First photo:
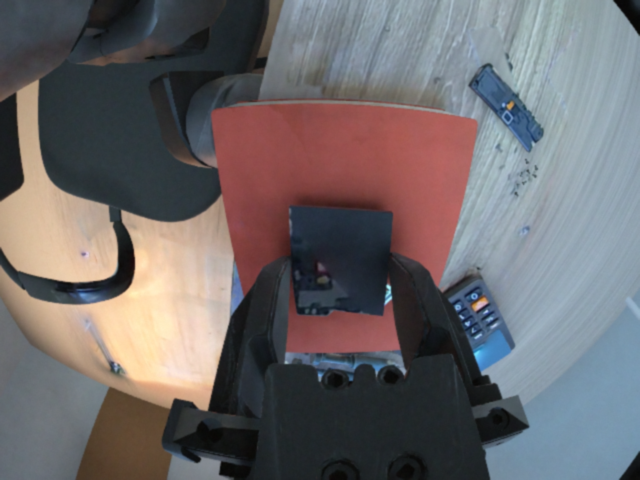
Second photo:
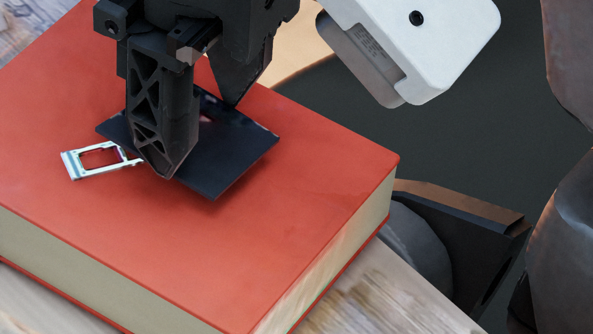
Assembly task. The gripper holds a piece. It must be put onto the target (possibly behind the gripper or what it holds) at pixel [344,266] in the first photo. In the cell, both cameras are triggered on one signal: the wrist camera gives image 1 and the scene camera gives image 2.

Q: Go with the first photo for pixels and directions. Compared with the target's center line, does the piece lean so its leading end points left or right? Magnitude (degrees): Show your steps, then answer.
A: Leading end at (342, 266)
10 mm back along its center line: (343, 278)
If it were straight, that would be at (343, 280)
The difference has a component of 0.4 px right
At about 2.36 px/mm, that's 0.4 / 2.36 = 0.2 mm
Its rear end leans asin(0.2 / 10) = 1° that way, so its leading end points left
Answer: Left, 1 deg
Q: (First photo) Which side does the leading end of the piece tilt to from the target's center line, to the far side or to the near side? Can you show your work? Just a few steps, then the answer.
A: If it were straight, the piece would be seen about 39° from end-on
It's seen about 32° from end-on
Its rear end leans 39 - 32 = 7° to the near side, so its leading end points to the far side
Answer: Far side
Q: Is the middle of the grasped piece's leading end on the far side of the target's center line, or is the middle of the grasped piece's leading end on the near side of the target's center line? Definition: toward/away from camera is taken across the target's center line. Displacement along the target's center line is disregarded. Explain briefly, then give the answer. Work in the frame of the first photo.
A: The first photo: leading end at (342, 266), target at (344, 266)
The second photo: leading end at (187, 136), target at (158, 152)
Let g be the gap along the axis, d the offset away from the first photo's camera, and s the offset to the right in the first photo
s ≈ -1.1 mm
In the first photo it looks -0.3 mm out along the axis: 0.63 g + 0.78 d = -0.3
In the second photo it looks 11.6 mm across the axis (right is positive): -0.9 d - 0.44 s = 11.6
Solving: g = 14.8 mm, d = -12.4 mm
Answer: Near side
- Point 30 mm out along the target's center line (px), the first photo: (349, 308)
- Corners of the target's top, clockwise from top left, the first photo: (209, 109), (480, 116), (415, 348), (257, 352)
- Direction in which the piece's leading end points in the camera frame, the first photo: [-0.01, -0.44, 0.90]
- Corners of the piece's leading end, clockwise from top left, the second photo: (94, 130), (163, 66), (279, 141), (214, 209)
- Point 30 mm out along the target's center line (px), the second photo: (159, 100)
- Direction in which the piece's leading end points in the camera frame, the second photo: [-0.17, 0.62, 0.77]
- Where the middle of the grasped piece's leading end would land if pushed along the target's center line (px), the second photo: (186, 161)
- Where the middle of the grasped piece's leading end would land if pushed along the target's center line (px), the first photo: (339, 247)
